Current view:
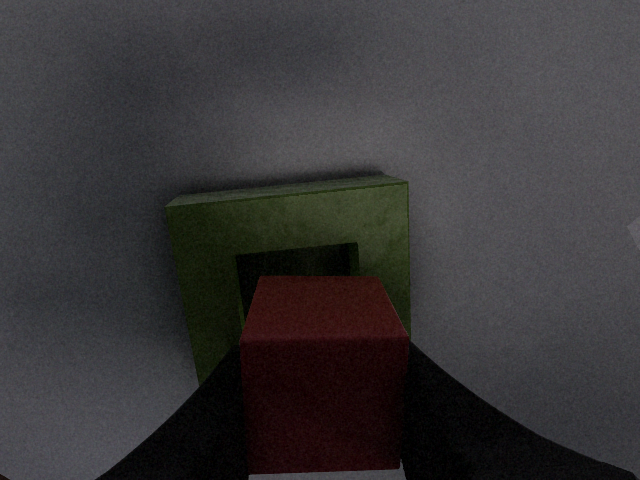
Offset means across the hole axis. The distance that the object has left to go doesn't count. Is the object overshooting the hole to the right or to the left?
right
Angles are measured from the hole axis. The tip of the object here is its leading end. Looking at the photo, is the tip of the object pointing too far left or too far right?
It's pointing too far right.
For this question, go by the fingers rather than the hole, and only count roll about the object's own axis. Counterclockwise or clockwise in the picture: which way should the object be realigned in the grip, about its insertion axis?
counterclockwise
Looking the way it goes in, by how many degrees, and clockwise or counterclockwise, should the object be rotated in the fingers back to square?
It should be rotated 3° counterclockwise back to square.
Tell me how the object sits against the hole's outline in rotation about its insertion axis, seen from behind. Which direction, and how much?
Clockwise, 5 degrees
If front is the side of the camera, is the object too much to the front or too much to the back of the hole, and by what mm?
Too much to the back, 5.7 mm.
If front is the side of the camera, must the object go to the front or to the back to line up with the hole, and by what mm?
To the front, 5.7 mm.
